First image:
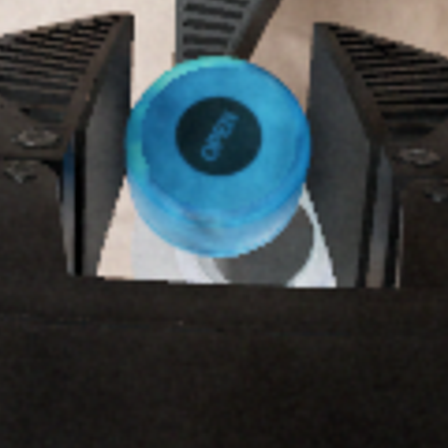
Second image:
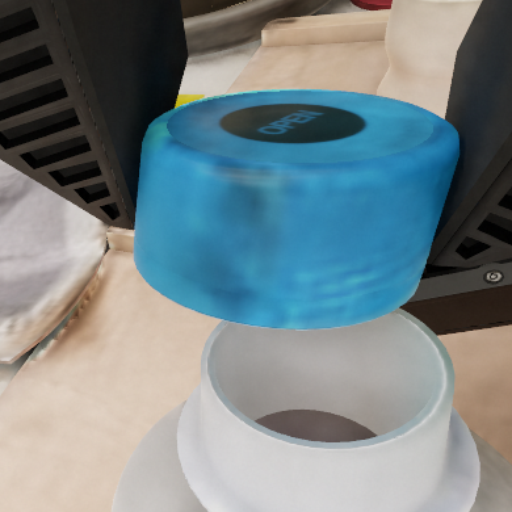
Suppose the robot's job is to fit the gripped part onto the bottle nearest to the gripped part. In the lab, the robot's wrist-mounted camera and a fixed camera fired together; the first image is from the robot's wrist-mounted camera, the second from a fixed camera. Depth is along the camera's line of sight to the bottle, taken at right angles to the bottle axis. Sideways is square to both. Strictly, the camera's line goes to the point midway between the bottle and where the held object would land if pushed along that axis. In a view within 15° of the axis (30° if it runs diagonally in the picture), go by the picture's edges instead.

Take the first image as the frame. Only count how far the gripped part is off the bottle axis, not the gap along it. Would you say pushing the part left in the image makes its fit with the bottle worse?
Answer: Yes
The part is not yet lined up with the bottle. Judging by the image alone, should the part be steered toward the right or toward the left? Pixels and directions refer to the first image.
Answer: Toward the right
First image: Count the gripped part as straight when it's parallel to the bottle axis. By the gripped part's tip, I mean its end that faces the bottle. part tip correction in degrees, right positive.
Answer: 8
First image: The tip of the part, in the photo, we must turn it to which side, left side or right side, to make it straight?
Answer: right
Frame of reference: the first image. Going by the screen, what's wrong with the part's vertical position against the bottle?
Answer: It's high
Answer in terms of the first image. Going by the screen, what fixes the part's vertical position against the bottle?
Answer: Bring it lower
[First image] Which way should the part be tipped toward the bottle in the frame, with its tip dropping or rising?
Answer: rising
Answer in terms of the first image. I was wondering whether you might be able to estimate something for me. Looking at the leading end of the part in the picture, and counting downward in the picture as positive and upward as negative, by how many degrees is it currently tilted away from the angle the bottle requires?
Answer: +14°
